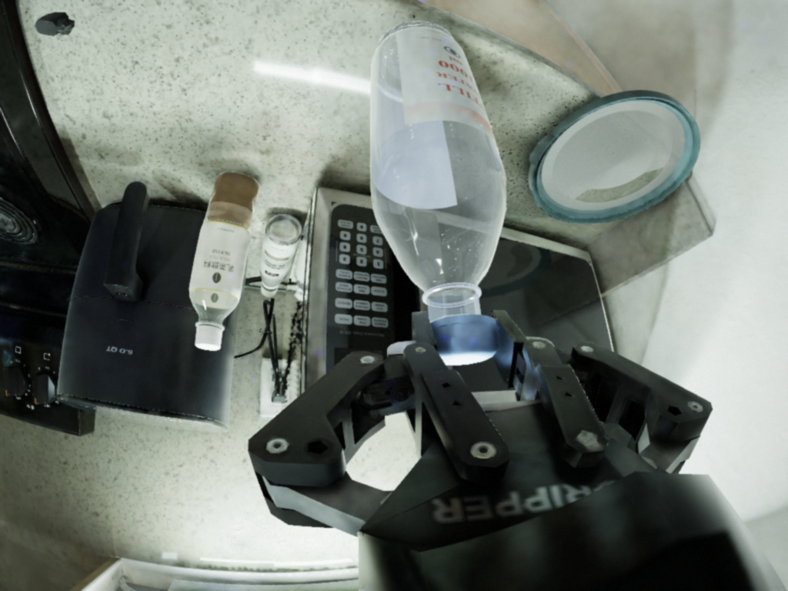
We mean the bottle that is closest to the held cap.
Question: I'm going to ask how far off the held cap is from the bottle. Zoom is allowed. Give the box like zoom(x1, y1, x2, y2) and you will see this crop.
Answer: zoom(380, 270, 510, 400)
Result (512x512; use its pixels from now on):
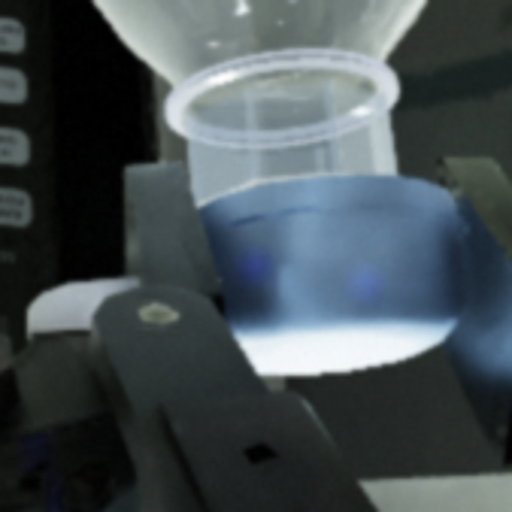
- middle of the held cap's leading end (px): (317, 217)
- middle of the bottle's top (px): (295, 209)
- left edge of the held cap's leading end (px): (179, 230)
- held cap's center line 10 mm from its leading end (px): (324, 300)
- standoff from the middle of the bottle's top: 4.4 mm
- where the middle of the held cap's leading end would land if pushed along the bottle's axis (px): (313, 182)
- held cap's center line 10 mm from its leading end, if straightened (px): (325, 300)
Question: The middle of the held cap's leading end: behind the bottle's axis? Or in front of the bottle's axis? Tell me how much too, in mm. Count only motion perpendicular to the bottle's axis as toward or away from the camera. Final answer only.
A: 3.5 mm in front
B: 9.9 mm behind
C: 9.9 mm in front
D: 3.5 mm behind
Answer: C
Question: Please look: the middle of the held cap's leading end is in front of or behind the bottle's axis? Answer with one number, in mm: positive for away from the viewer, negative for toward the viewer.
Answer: -9.9
